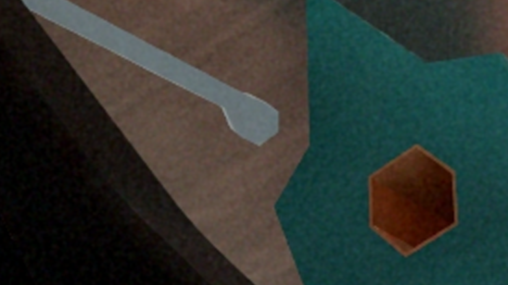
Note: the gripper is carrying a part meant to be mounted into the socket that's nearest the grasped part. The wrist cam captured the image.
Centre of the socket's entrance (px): (411,199)
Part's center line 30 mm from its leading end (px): (68,24)
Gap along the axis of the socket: 4 mm
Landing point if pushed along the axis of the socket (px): (291,139)
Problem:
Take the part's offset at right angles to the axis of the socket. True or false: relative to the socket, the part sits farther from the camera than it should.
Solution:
True
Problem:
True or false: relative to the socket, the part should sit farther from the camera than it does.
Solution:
False
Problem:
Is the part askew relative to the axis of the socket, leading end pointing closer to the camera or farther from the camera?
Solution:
Farther
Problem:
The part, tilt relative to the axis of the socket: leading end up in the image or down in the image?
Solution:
Up
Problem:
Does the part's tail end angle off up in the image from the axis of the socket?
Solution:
No
